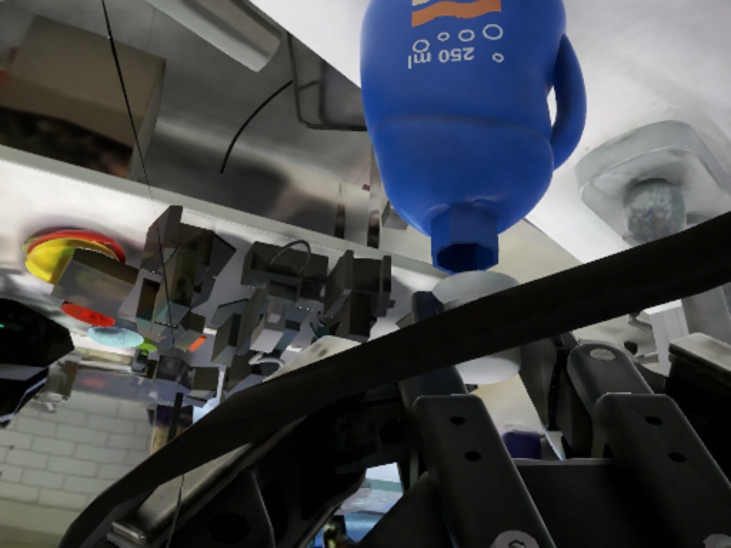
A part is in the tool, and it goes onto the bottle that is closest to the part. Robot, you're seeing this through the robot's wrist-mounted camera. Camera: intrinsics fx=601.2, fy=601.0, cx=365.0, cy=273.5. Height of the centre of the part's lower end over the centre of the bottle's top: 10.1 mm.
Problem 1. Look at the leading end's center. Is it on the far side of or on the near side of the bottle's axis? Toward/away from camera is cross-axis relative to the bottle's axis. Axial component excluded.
far side
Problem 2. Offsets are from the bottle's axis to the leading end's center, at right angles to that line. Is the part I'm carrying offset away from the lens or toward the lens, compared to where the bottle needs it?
It's offset away from the lens.
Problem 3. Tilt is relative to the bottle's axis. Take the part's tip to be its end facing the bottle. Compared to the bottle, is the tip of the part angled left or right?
Left.
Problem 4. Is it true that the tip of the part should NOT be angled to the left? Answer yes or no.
yes
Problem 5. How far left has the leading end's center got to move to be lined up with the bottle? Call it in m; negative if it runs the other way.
+0.003
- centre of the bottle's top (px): (465, 258)
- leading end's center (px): (476, 292)
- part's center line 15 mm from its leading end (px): (481, 342)
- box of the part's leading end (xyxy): [431, 268, 522, 313]
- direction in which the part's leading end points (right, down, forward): [0.01, -0.86, 0.51]
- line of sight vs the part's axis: 61°
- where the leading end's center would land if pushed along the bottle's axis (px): (474, 261)
